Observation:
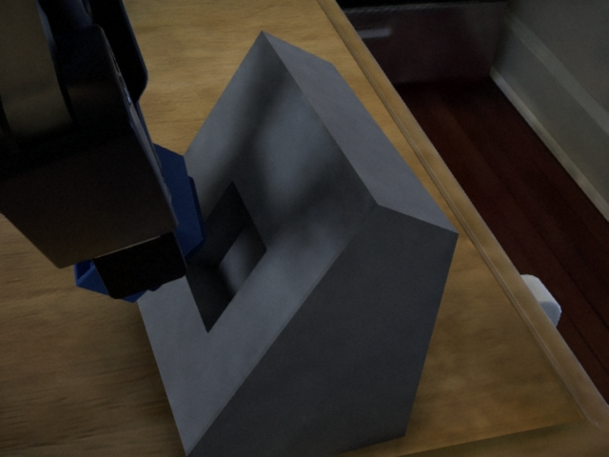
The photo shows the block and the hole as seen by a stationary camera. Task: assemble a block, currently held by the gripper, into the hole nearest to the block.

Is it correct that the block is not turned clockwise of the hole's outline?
No

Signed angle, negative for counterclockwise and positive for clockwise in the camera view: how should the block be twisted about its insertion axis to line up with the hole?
-11°

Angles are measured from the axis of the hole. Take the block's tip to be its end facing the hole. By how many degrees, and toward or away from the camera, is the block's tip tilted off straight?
5 degrees, away from the camera.

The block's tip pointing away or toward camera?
away

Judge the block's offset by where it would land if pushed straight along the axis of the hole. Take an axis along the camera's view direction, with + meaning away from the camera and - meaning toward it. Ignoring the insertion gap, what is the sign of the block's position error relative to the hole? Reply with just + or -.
+

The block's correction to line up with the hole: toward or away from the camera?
Toward

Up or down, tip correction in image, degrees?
Up 4°

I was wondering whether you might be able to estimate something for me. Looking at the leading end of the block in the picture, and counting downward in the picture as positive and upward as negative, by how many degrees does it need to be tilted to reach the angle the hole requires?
-4°

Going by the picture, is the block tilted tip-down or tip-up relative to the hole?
tip-down

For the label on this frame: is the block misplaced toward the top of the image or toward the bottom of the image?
Top

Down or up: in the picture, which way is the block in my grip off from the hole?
up

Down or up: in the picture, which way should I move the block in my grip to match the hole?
down
